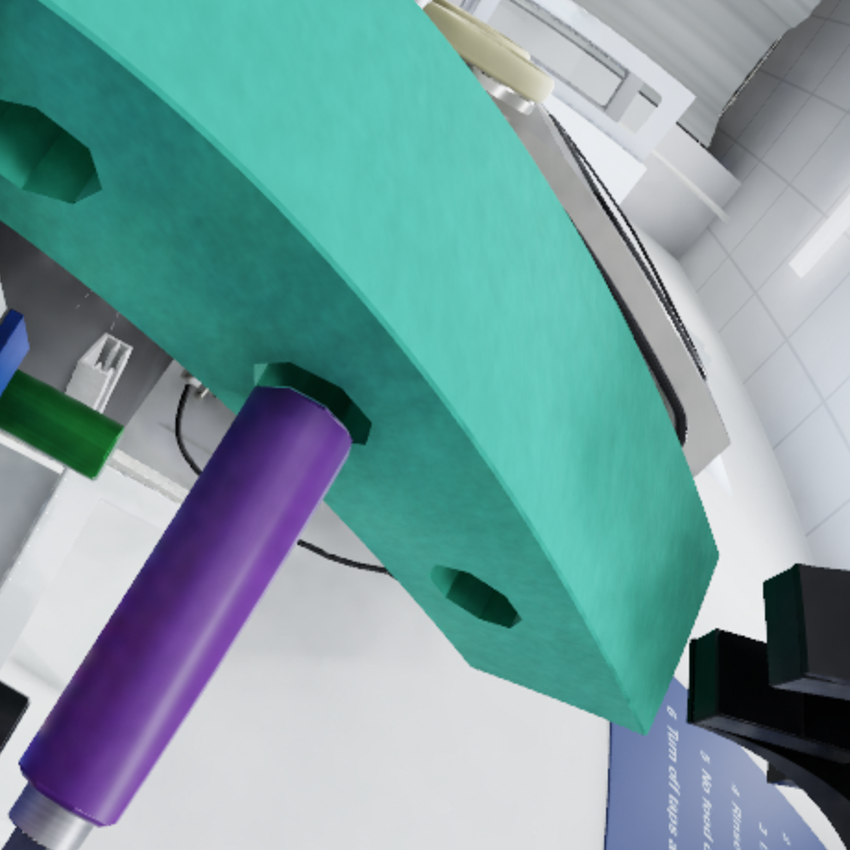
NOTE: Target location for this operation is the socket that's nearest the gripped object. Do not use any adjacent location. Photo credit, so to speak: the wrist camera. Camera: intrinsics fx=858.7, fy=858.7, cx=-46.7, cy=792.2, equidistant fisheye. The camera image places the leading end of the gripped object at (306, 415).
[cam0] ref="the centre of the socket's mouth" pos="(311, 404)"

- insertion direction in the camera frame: [0.50, -0.85, -0.16]
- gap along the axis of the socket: 2.4 mm
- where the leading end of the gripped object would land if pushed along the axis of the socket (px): (312, 403)
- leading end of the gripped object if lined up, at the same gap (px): (305, 415)
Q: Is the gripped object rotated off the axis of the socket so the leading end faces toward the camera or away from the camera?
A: toward
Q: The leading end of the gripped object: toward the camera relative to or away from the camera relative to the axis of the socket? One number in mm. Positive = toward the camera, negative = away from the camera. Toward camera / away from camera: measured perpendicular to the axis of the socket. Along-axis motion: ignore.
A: 0.4
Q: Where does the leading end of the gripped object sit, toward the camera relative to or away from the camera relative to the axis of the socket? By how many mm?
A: toward, 0.4 mm
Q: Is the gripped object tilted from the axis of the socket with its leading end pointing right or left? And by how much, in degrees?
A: right, 2 deg
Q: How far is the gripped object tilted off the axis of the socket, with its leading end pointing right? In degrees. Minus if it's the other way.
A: 2
